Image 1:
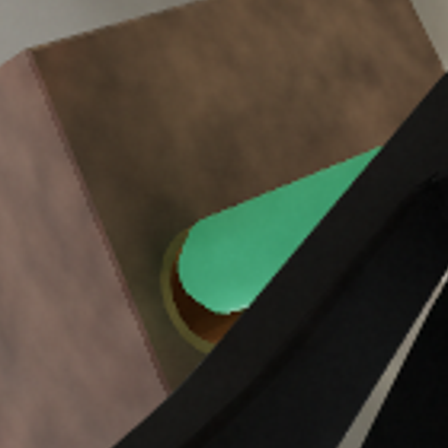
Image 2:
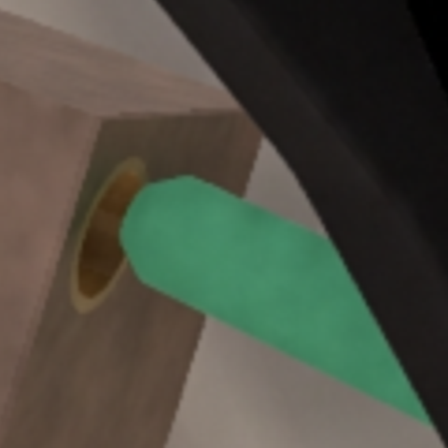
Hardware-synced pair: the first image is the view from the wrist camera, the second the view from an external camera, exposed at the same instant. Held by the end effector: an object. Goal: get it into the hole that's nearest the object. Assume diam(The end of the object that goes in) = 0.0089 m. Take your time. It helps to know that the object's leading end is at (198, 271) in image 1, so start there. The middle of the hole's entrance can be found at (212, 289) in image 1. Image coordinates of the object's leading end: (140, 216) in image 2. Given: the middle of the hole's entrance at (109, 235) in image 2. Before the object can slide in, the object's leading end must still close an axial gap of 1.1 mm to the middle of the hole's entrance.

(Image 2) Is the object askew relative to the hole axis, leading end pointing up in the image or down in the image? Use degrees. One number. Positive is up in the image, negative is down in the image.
5
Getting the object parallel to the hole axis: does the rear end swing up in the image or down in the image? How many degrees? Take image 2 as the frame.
Up, 5°
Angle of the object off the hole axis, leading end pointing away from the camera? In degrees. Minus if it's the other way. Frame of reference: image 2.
4
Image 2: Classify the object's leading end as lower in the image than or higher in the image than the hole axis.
Higher
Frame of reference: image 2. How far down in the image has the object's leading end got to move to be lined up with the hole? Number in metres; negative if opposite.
0.0021
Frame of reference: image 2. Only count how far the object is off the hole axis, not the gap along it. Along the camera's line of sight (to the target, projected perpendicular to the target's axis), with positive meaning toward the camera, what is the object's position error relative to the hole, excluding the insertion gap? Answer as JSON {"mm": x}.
{"mm": -1.7}
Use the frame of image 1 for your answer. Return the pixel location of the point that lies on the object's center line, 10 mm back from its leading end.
(277, 242)
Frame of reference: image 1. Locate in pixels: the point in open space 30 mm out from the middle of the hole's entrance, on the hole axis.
(441, 178)
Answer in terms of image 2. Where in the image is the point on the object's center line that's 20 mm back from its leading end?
(371, 326)
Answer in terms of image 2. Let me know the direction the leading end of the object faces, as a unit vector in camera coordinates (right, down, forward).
[-0.81, -0.37, 0.46]
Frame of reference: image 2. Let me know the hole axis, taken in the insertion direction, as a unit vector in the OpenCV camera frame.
[-0.86, -0.31, 0.40]
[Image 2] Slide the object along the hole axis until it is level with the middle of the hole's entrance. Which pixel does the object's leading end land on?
(126, 210)
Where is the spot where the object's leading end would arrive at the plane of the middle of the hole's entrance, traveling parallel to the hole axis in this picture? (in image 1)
(191, 275)
